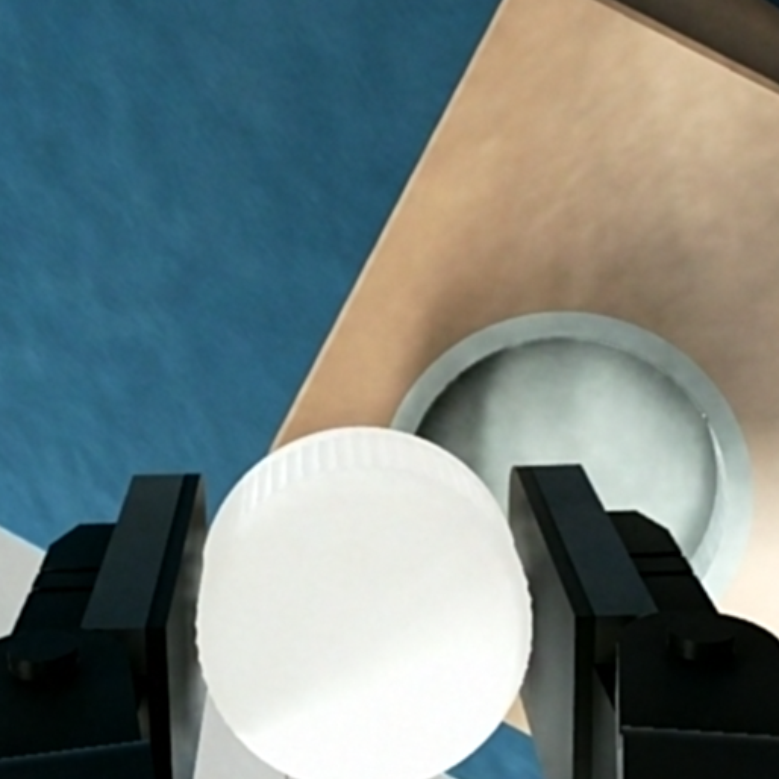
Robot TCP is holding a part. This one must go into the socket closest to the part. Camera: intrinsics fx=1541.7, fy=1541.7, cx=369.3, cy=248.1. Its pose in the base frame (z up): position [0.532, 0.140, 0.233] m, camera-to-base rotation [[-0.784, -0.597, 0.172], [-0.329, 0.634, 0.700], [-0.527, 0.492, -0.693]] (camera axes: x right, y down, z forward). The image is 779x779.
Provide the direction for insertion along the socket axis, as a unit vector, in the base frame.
[0.16, 0.59, -0.79]
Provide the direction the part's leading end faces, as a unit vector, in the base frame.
[0.27, 0.65, -0.71]
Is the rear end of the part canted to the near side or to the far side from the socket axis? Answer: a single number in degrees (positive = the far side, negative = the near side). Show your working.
If it were straight, the part would be seen about 19° from end-on
It's seen about 18° from end-on
Its rear end leans 19 - 18 = 1° to the near side, so its leading end points to the far side
So: -1
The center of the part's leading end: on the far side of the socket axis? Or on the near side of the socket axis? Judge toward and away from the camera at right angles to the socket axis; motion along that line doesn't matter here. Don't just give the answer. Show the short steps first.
Leading end at (359, 582), socket at (563, 496)
Gap along the axis ≈ 24.9 mm
Pushed straight in, it lands at (381, 513)
Its miss has a component of 38.8 px to the far side
Scale that way ≈ 8.42 px/mm
Offset = 38.8 / 8.42 = 4.6 mm
So: Far side
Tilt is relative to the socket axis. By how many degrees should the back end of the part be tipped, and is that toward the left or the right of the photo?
8°, toward the left.
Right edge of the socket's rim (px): (726, 515)
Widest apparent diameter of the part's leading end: 318 px
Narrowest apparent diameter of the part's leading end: 306 px
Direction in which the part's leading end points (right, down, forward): [-0.05, -0.10, 0.99]
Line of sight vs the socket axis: 15°
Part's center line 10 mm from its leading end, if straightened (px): (348, 617)
